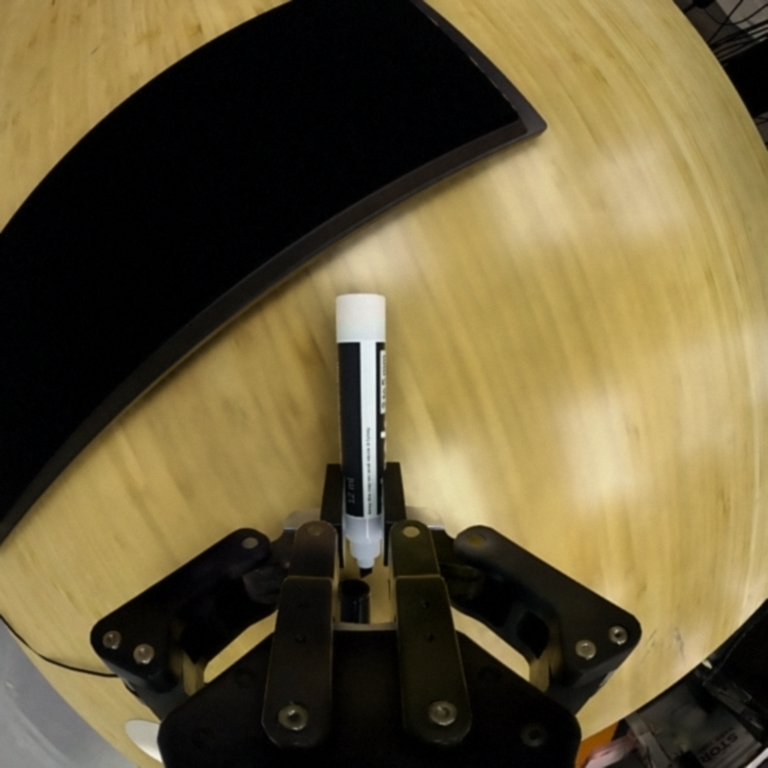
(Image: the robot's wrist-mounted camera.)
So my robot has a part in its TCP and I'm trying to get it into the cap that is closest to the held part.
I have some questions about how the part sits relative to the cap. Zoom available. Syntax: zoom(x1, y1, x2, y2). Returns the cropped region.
zoom(260, 480, 410, 630)
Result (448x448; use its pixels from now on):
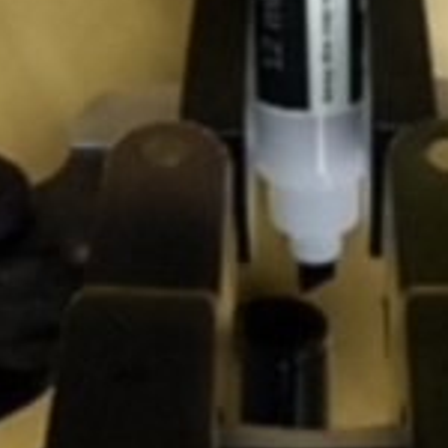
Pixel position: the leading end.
(311, 290)
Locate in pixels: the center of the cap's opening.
(279, 322)
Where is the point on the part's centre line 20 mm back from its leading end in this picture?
(307, 170)
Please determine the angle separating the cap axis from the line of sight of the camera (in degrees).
53.4
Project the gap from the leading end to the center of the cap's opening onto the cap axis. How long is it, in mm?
10.1 mm
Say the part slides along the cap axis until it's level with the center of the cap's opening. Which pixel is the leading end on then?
(307, 344)
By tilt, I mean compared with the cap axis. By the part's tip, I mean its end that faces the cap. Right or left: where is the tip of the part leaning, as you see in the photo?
right
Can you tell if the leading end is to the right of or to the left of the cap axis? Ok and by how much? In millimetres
4.4 mm right
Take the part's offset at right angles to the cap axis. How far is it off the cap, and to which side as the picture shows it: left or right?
4.4 mm to the right
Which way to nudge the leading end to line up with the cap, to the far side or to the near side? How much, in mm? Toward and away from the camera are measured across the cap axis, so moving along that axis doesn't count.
5.2 mm to the far side
